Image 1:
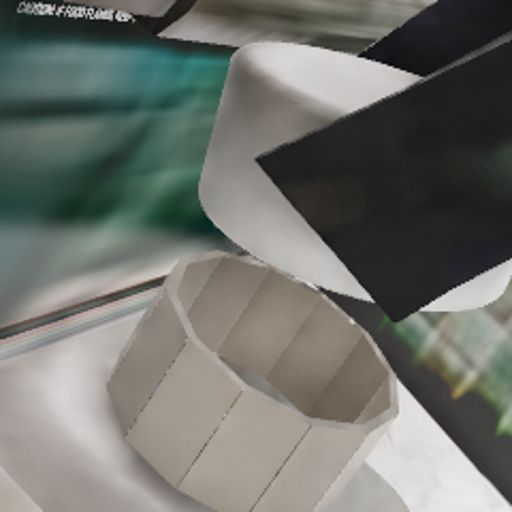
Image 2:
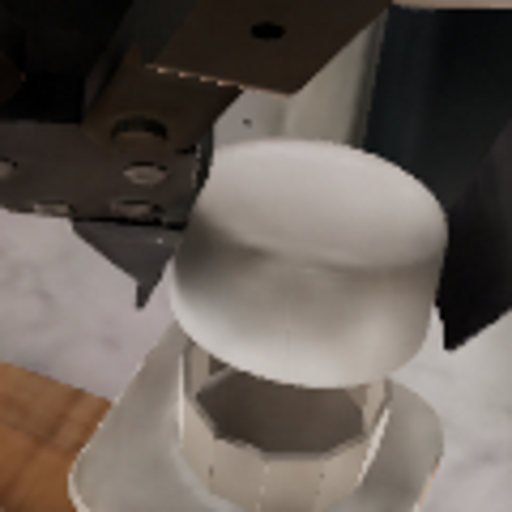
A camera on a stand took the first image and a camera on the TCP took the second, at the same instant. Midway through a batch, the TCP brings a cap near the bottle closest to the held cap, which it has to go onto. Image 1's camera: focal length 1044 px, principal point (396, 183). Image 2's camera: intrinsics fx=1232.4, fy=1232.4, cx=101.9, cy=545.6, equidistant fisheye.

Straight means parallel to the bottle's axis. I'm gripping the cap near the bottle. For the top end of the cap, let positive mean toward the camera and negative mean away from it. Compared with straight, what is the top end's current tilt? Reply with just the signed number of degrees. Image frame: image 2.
-15
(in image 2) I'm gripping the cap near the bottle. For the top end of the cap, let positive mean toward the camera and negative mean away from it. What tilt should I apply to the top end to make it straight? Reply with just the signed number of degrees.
15
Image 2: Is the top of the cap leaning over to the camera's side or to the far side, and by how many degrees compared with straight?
To the far side, 15 degrees.
